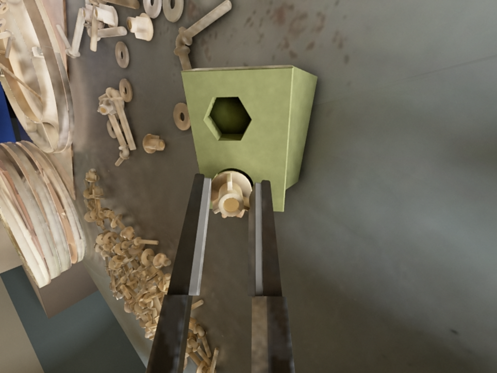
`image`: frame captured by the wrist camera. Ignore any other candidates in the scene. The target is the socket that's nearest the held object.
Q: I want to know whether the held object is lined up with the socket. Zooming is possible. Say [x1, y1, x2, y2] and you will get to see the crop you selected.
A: [180, 130, 280, 230]
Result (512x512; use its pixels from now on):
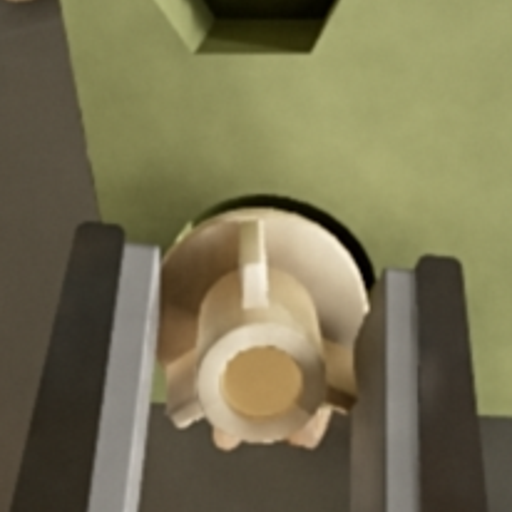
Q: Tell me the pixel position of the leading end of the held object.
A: [257, 312]
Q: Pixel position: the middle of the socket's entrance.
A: [272, 288]
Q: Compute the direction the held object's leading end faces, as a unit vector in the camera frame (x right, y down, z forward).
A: [-0.10, -0.35, 0.93]
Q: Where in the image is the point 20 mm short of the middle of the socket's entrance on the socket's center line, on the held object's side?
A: [239, 392]
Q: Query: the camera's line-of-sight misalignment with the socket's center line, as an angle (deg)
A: 34
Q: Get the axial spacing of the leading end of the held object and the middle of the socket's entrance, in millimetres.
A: 8.7
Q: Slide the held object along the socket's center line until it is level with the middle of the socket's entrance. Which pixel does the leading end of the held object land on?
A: [270, 271]
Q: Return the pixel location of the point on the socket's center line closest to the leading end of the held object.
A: [259, 329]
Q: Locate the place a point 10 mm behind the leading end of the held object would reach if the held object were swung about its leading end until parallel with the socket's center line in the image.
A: [239, 366]
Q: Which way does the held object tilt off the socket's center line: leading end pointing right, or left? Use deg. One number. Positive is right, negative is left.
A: -8
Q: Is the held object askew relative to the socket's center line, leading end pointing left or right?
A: left
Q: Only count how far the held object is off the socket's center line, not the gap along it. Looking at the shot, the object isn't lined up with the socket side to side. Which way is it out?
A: Left
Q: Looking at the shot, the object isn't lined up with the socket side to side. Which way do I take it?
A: Right
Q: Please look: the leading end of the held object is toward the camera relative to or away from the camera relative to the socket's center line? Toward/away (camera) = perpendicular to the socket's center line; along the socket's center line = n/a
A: toward
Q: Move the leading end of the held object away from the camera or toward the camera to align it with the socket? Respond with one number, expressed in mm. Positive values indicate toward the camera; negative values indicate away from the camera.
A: -2.2
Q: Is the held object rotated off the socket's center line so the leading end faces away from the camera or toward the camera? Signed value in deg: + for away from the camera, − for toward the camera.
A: 15
